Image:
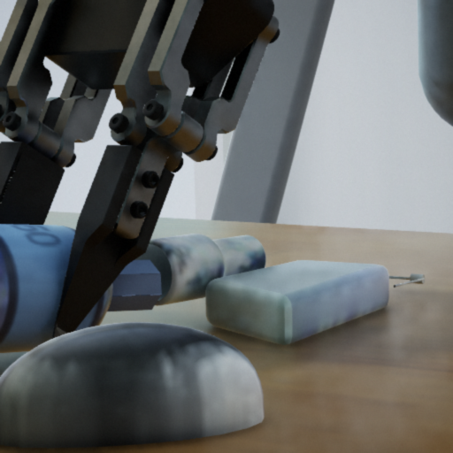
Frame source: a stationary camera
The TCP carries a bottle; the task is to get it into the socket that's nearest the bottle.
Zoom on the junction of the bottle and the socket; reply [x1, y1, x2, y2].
[0, 170, 280, 450]
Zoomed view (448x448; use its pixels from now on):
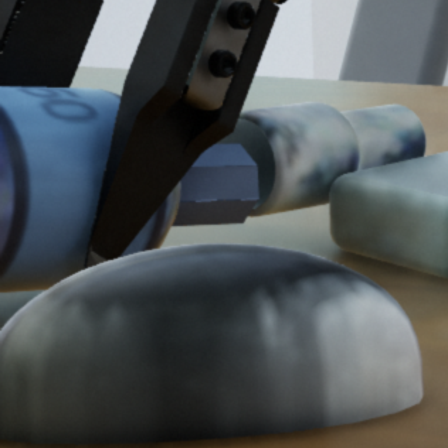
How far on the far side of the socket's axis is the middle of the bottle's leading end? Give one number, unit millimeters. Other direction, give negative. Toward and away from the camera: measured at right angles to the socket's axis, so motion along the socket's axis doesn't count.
-3.3
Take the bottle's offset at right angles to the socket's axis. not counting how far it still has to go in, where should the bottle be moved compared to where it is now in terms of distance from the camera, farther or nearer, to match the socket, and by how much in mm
farther, 3.3 mm
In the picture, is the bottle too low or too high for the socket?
It's too low in the picture.
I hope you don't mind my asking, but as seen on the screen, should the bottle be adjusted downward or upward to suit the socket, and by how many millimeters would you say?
Upward, 3.5 mm
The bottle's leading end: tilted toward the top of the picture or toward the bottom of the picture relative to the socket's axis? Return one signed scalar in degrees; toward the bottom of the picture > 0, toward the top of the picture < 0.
6
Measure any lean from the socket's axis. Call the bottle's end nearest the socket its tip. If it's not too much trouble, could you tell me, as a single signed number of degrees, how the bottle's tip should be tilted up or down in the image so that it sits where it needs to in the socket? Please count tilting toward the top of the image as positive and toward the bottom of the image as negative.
+6°
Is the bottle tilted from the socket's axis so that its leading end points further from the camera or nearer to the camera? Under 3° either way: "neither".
neither
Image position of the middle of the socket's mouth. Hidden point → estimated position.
(242, 164)
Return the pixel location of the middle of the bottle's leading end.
(229, 184)
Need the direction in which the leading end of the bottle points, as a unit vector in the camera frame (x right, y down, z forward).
[0.67, 0.01, 0.74]
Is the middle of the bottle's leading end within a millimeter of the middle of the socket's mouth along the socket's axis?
no
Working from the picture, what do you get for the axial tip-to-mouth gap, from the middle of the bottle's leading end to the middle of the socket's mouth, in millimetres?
7.6 mm
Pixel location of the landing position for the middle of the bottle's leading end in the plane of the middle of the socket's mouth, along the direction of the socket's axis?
(256, 179)
